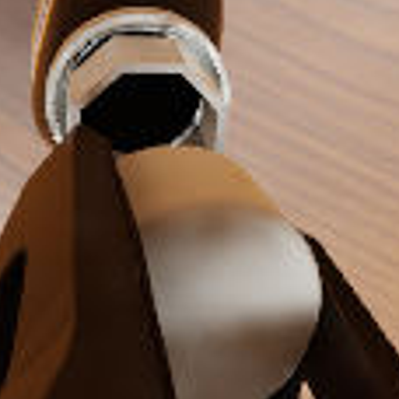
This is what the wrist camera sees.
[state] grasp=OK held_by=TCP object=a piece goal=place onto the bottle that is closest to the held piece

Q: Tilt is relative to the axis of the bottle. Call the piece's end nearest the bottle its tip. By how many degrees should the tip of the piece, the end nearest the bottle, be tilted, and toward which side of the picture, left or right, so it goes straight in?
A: 9° to the right
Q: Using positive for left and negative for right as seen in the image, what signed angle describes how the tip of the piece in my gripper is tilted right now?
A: 9°
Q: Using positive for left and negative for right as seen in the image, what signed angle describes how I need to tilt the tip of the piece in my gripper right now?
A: -9°
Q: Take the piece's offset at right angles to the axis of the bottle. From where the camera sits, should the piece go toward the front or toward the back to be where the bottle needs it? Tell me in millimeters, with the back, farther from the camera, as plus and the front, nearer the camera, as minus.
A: -7.5 mm
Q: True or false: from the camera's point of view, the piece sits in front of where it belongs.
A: False
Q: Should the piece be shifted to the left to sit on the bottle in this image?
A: No
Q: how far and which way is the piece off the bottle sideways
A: 1.8 mm left
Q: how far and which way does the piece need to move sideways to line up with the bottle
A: 1.8 mm right
